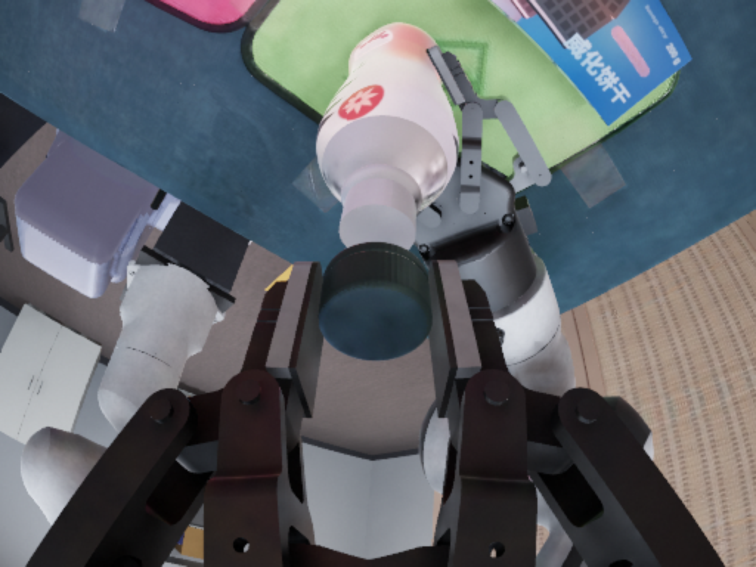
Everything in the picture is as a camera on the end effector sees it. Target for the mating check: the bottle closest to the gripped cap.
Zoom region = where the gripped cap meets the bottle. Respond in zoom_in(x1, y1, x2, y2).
zoom_in(240, 150, 500, 410)
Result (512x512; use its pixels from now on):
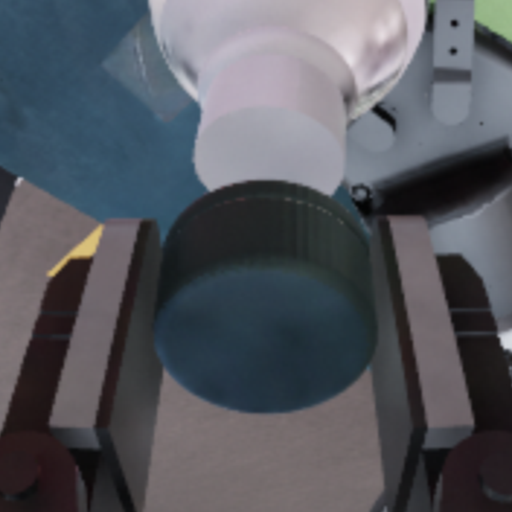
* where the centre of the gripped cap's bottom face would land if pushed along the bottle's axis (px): [278, 150]
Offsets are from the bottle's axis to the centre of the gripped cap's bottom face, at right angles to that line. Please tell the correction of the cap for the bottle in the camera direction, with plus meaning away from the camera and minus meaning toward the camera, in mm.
+3.7 mm
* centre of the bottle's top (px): [268, 165]
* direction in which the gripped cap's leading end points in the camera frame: [0.01, -0.64, 0.77]
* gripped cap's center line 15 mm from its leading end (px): [265, 335]
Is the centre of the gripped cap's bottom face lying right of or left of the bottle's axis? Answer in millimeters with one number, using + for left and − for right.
-1.4
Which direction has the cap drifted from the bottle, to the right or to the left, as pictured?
It has drifted to the right.
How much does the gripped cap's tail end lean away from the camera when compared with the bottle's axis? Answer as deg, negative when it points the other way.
-13
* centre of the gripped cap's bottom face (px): [266, 264]
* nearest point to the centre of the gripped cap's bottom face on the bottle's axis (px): [255, 278]
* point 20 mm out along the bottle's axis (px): [258, 253]
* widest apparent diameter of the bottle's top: 150 px
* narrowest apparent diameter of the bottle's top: 107 px
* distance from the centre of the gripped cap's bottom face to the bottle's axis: 4.0 mm
